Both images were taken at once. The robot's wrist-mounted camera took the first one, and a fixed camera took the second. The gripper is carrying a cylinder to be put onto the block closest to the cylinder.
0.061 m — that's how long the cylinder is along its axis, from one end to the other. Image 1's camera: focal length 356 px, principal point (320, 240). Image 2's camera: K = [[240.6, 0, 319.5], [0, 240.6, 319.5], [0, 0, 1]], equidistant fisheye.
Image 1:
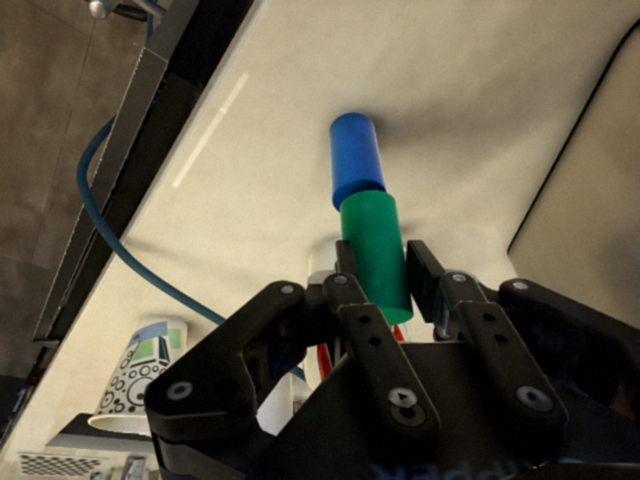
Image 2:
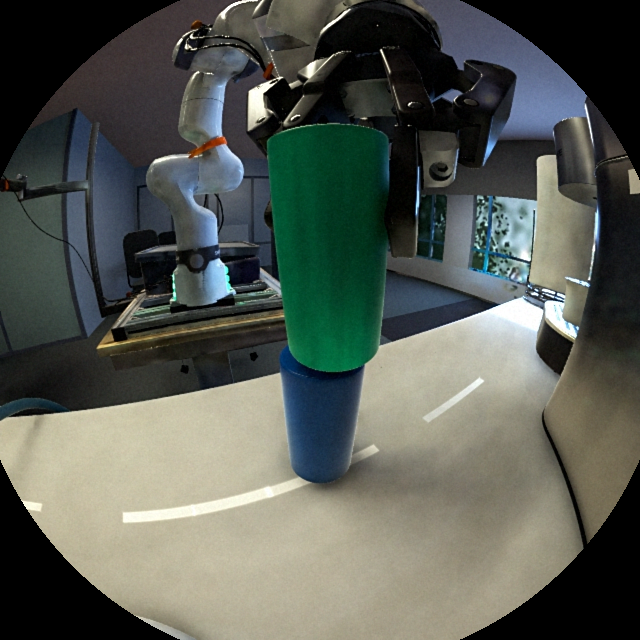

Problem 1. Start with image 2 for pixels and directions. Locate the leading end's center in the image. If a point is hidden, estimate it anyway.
(334, 341)
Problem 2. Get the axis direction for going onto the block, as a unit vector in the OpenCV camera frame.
[-0.01, 0.93, 0.37]
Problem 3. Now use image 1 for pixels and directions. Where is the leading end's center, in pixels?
(367, 206)
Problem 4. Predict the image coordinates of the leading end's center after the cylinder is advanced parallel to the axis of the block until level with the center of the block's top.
(366, 199)
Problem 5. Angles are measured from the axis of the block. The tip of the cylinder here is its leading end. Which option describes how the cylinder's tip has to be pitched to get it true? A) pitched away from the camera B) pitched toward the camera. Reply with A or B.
A
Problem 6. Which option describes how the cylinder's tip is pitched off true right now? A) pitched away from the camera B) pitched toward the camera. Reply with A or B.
B
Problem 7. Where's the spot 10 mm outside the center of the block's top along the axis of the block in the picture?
(361, 213)
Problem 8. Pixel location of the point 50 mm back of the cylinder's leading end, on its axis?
(377, 296)
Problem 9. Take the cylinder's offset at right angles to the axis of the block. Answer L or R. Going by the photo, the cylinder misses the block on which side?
R
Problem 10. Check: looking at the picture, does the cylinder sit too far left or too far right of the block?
Too far right
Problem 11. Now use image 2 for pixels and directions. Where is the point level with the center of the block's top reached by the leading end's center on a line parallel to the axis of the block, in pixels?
(333, 355)
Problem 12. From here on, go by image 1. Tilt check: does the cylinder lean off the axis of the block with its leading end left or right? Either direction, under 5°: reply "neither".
neither
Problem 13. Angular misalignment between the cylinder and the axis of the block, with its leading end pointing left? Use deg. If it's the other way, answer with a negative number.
-1
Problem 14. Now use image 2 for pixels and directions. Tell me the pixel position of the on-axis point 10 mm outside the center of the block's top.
(323, 327)
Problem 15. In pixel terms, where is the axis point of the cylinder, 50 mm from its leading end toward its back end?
(329, 177)
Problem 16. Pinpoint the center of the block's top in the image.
(322, 354)
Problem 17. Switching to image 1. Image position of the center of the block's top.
(359, 199)
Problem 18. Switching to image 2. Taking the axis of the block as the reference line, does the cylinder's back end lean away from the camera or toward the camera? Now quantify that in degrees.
toward, 9°
